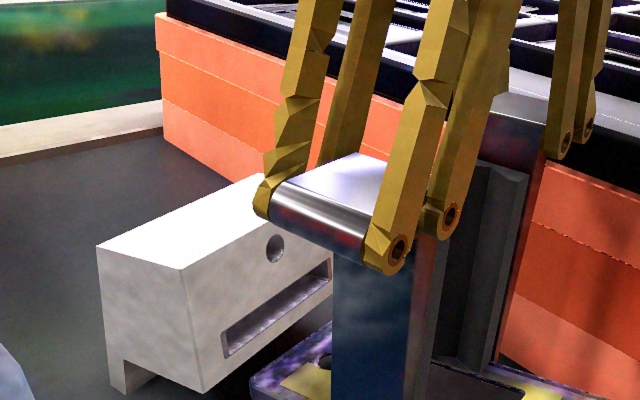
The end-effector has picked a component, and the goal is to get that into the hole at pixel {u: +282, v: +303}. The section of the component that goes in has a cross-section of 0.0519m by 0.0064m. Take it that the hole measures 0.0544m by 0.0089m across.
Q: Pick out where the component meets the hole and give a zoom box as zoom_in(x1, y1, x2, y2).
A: zoom_in(130, 160, 370, 400)
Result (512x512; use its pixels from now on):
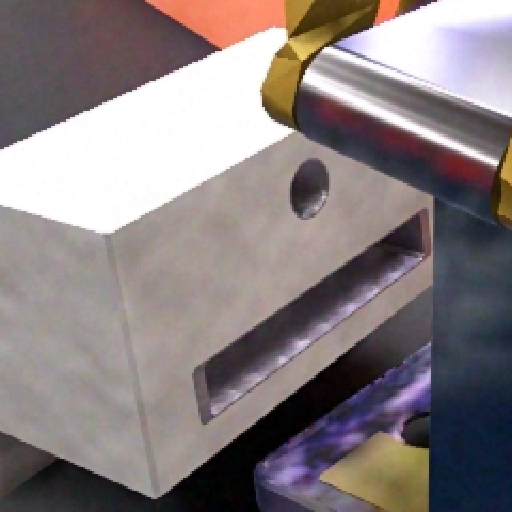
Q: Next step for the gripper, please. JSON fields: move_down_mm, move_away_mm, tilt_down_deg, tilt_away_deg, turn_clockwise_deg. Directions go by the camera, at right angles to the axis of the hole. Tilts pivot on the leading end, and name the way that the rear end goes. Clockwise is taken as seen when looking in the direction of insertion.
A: {"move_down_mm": -14.3, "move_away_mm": -14.4, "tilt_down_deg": -2, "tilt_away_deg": 4, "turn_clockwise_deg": -1}
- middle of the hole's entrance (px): (325, 305)
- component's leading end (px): (355, 409)
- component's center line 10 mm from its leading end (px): (401, 427)
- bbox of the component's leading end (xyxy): [245, 328, 448, 502]
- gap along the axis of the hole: 1.7 mm
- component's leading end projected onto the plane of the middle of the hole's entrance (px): (347, 406)
